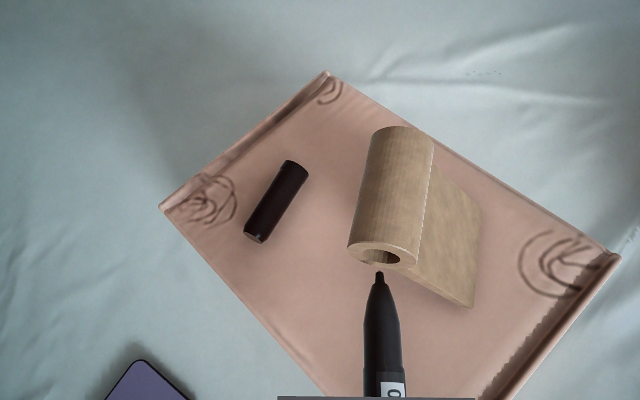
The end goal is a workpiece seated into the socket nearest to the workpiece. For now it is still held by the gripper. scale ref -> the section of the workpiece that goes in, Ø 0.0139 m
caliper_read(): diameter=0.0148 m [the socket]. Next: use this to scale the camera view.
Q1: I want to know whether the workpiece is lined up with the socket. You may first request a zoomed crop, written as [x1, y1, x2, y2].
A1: [260, 200, 460, 400]
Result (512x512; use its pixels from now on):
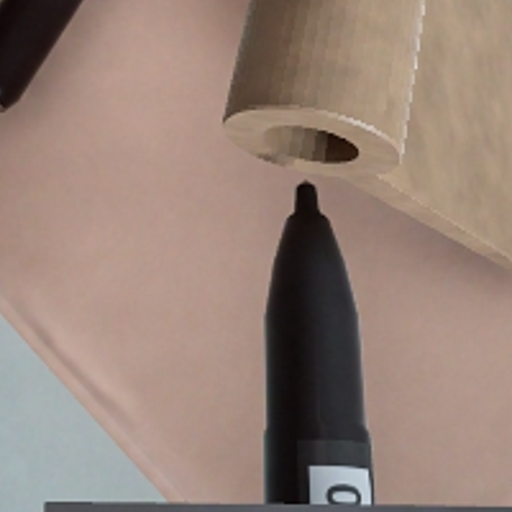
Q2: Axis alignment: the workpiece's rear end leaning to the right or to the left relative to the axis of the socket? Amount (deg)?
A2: Right, 12 degrees
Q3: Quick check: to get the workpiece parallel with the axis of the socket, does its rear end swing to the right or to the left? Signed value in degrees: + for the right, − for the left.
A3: -12
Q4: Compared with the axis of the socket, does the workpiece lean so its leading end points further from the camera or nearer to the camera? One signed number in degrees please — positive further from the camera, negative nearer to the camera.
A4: 4
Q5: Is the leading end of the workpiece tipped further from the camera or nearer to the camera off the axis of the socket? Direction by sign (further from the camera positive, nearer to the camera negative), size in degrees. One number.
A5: 4
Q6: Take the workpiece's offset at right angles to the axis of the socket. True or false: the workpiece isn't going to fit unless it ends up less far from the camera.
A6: True
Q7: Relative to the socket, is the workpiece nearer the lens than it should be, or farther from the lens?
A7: Farther
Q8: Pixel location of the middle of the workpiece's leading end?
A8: (305, 179)
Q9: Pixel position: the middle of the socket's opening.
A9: (310, 145)
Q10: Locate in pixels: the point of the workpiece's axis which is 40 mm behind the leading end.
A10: (317, 451)
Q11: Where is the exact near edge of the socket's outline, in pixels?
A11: (313, 128)
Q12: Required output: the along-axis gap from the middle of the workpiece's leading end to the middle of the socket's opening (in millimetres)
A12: 3.3 mm
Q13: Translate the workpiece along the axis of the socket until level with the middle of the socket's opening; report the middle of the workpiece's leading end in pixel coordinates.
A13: (309, 159)
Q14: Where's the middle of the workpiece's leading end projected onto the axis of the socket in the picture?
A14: (306, 165)
